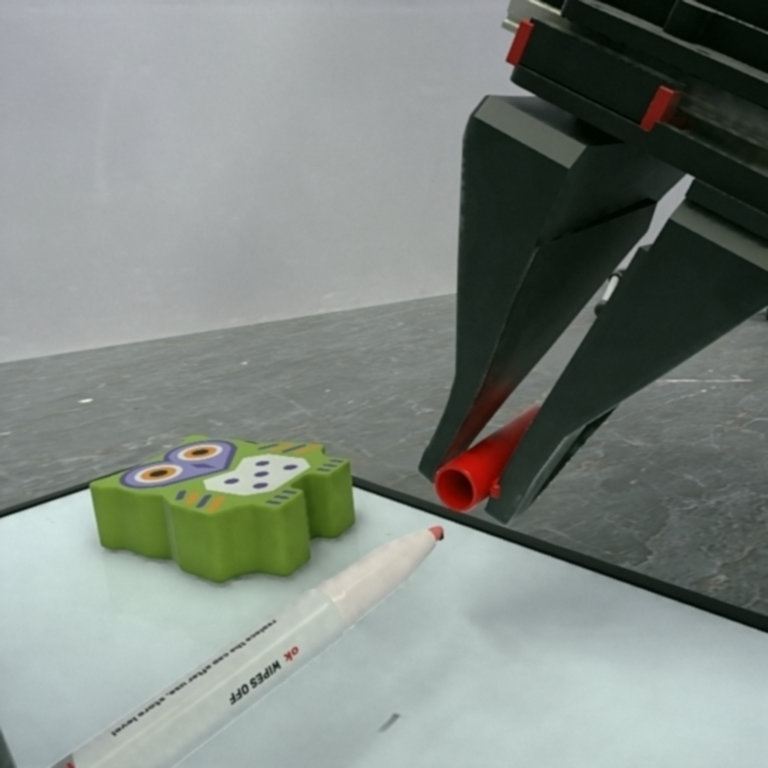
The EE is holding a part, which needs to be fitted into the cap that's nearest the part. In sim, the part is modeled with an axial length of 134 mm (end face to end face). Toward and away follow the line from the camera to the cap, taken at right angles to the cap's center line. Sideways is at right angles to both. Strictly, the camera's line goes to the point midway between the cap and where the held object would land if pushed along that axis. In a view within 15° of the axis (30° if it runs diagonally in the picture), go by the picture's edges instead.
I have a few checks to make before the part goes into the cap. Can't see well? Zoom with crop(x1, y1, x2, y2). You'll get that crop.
crop(300, 360, 550, 610)
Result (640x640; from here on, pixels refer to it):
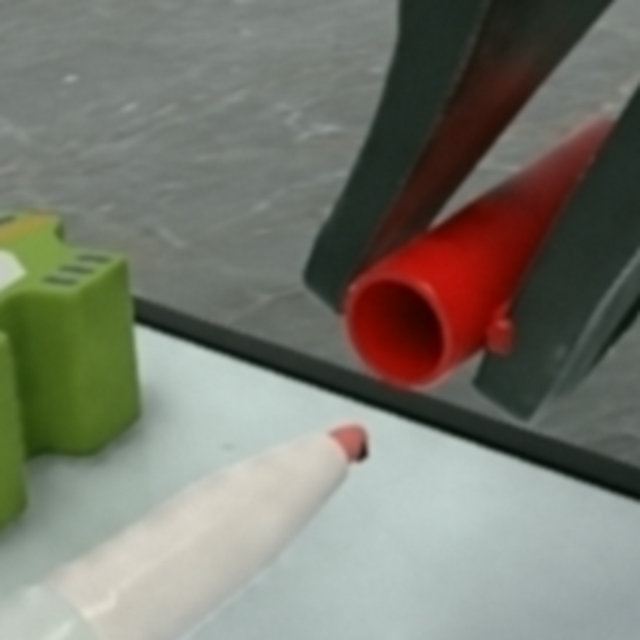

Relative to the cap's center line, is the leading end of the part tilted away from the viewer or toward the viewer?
toward

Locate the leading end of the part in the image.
(363, 432)

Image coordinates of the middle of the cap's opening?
(397, 330)

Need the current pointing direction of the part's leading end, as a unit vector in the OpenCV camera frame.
[0.67, -0.33, 0.67]

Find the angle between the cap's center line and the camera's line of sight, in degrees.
40

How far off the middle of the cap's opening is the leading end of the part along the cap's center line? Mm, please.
10 mm

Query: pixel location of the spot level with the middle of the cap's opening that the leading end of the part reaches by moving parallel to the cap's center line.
(432, 381)

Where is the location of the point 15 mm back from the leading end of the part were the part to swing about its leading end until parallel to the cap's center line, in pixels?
(251, 517)

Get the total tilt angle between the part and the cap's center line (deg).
7
